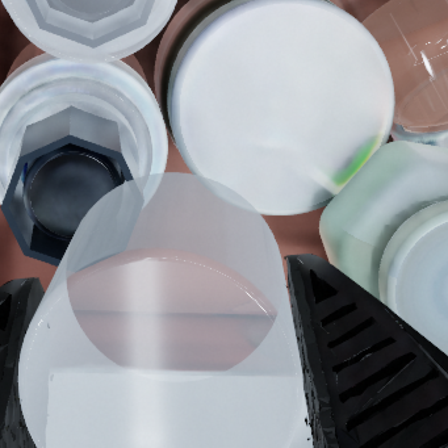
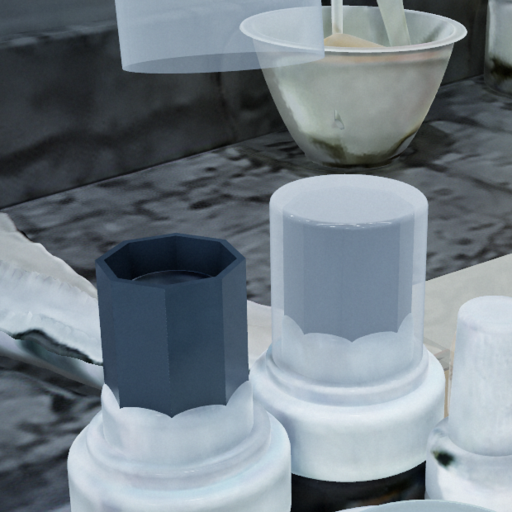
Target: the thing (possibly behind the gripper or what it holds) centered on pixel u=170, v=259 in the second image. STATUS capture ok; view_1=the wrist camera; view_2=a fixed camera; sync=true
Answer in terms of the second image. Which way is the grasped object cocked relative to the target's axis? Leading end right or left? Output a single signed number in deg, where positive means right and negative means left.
3.1
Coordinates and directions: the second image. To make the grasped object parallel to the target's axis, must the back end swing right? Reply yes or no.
yes
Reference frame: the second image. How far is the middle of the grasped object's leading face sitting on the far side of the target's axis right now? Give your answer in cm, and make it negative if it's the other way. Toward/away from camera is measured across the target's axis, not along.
-1.10
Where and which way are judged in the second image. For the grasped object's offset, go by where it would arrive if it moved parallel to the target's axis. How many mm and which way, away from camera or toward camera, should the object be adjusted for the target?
11.0 mm away from the camera.
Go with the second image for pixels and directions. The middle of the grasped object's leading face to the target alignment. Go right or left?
left
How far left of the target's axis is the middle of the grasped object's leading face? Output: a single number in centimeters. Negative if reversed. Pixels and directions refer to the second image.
-1.01
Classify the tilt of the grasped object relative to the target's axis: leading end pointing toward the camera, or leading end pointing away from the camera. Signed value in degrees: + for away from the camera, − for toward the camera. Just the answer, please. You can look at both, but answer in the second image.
-7.8
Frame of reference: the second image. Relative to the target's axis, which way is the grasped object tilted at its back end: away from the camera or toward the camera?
away
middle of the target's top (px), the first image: [72, 205]
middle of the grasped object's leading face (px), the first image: [173, 278]
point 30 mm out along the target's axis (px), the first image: [70, 267]
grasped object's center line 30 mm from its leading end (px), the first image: [161, 369]
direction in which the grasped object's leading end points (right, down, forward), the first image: [0.09, -0.13, 0.99]
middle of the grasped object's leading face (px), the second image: [224, 61]
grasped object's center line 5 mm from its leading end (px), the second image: [221, 29]
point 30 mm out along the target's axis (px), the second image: [162, 91]
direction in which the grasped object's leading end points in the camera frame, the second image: [0.05, 0.96, 0.26]
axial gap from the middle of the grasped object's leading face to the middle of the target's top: 3.74 cm
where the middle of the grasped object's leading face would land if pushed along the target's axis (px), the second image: [231, 281]
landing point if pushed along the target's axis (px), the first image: [155, 198]
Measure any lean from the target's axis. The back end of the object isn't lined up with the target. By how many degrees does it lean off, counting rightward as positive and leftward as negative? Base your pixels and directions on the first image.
-7.7°
